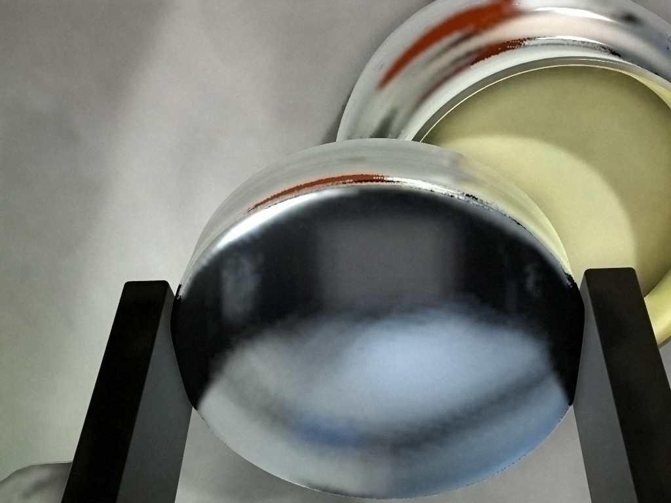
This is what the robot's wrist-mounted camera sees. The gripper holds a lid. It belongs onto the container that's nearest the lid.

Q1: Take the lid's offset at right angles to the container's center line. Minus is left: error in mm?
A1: -31.6 mm
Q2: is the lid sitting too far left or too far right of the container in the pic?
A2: too far left
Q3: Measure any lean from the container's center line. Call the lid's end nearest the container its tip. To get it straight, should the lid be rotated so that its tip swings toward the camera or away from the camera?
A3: Away from the camera
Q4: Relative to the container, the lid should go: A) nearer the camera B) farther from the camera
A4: A
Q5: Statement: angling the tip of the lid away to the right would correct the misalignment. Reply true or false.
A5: false
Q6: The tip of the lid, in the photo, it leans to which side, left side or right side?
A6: right
